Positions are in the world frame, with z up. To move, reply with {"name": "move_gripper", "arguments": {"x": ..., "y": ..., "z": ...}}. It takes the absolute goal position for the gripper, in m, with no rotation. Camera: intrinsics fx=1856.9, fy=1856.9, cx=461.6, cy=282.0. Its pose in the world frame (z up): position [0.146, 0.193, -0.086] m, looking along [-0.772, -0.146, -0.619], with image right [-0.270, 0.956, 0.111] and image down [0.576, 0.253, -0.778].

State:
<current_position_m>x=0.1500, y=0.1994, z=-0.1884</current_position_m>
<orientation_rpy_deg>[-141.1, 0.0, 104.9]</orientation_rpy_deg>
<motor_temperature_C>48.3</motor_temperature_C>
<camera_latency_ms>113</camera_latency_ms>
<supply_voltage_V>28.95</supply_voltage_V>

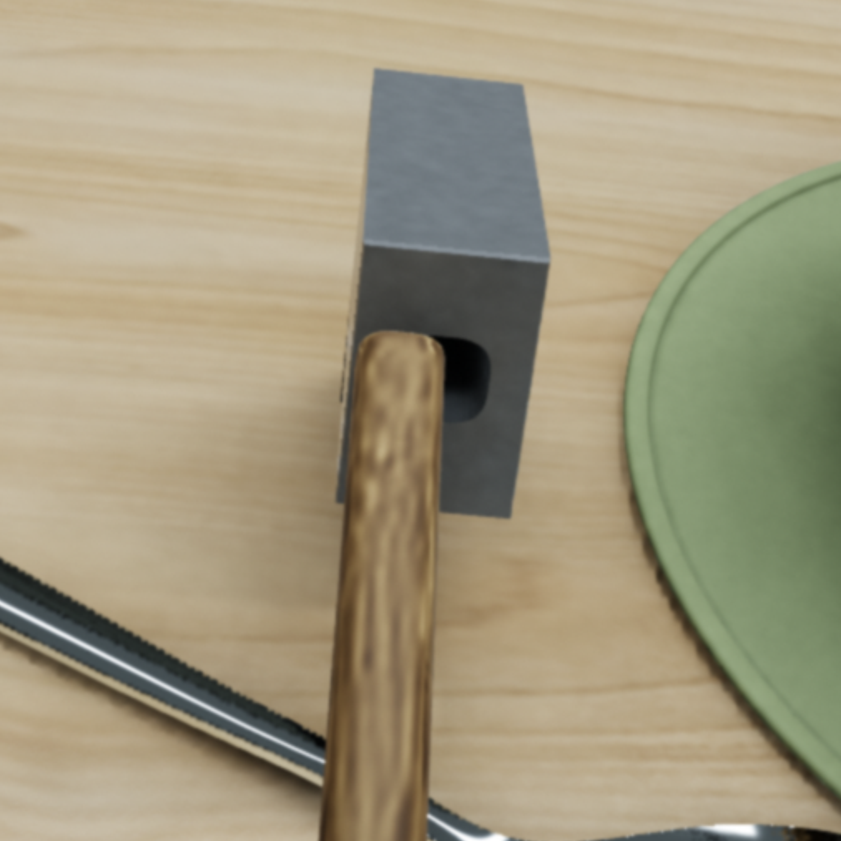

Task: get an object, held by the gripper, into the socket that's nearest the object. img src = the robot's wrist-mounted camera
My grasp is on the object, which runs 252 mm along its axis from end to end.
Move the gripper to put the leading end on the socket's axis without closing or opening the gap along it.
{"name": "move_gripper", "arguments": {"x": 0.1518, "y": 0.2054, "z": -0.2022}}
